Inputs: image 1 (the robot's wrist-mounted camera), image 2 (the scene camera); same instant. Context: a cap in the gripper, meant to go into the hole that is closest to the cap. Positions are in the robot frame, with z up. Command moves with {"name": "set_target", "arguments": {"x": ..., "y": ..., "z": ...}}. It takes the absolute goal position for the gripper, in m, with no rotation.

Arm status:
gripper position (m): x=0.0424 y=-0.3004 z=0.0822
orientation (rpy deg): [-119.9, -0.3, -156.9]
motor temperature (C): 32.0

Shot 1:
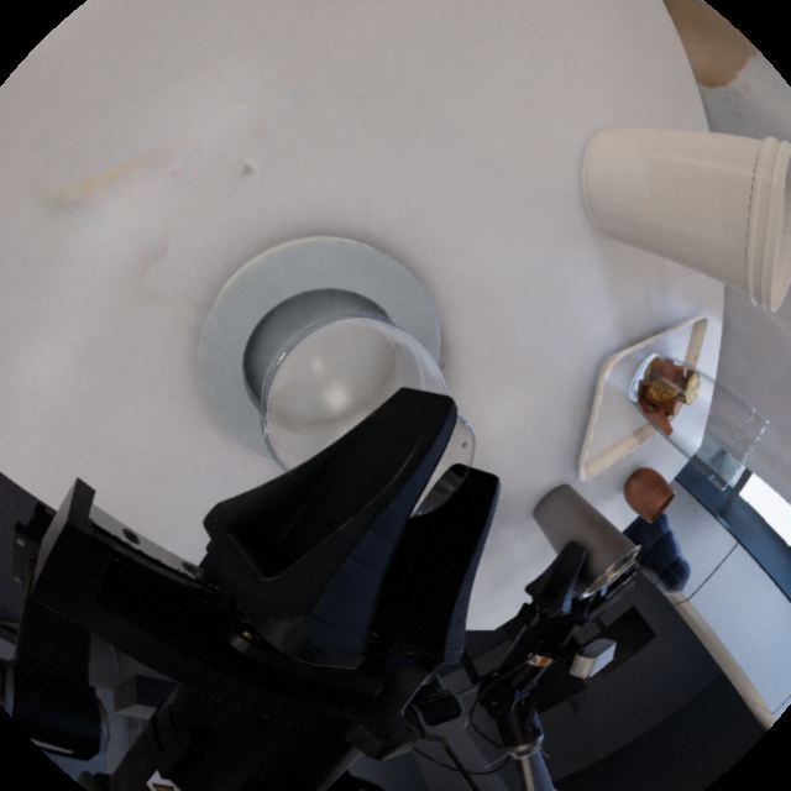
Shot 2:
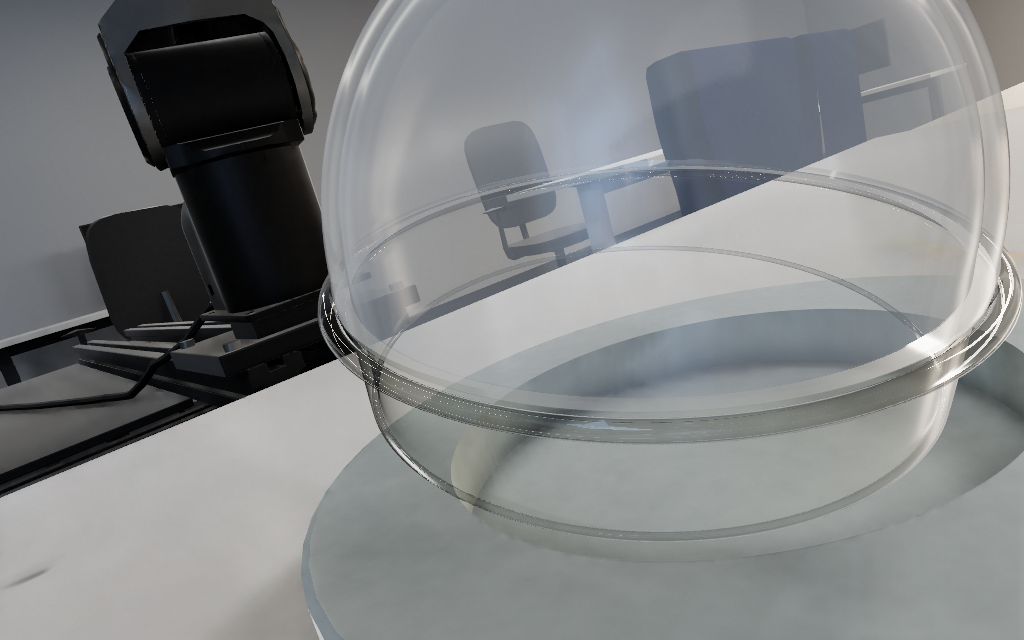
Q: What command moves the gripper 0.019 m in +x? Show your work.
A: Now at x=0.0424 y=-0.3004 z=0.0822
Move by x=0.0190 y=0.0000 z=0.0000
x: 0.0424 + 0.0190 = 0.0614
y: -0.3004 + 0.0000 = -0.3004
z: 0.0822 + 0.0000 = 0.0822
=> {"name": "set_target", "arguments": {"x": 0.0614, "y": -0.3004, "z": 0.0822}}

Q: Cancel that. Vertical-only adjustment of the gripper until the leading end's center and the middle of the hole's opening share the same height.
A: {"name": "set_target", "arguments": {"x": 0.0424, "y": -0.3004, "z": 0.0695}}
